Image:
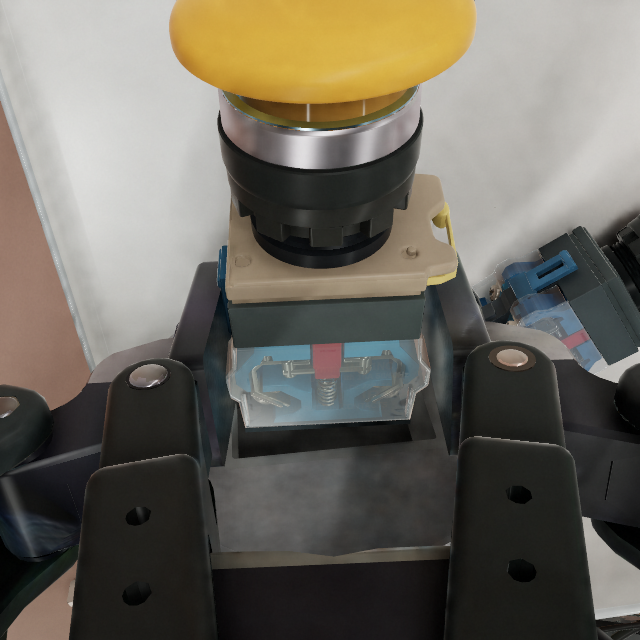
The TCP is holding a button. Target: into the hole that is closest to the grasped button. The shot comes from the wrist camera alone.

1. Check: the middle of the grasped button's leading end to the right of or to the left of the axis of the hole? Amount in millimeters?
0.3 mm left
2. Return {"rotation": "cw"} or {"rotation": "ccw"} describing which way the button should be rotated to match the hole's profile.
{"rotation": "ccw"}
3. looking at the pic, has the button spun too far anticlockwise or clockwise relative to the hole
clockwise
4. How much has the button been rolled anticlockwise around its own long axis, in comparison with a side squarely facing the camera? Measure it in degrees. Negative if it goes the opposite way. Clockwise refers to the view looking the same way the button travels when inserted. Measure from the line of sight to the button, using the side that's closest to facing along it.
3
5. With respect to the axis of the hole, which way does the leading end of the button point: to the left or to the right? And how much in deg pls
0°
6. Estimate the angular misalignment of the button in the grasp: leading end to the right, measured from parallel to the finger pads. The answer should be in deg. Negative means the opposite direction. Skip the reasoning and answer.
-2
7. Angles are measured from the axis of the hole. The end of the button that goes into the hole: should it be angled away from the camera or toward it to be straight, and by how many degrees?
Toward the camera, 9°
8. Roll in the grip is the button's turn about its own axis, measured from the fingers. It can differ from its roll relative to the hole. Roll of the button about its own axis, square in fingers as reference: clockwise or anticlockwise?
anticlockwise
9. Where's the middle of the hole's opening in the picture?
[325, 392]
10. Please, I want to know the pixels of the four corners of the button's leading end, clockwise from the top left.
[248, 328], [391, 321], [409, 427], [246, 436]
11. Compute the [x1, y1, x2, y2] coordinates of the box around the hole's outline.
[230, 337, 437, 459]
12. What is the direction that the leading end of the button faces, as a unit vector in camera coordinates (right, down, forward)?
[0.01, 0.68, 0.74]
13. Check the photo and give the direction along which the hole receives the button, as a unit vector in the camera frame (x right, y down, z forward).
[0.01, 0.79, 0.62]
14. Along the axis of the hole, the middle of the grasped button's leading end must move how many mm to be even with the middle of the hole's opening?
4.6 mm
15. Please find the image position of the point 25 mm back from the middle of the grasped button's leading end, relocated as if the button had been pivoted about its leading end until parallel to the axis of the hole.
[322, 276]
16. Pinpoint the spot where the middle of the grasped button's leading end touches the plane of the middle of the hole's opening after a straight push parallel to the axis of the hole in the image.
[324, 391]
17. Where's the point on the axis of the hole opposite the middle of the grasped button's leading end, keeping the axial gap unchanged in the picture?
[325, 376]
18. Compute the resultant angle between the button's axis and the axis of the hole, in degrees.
9
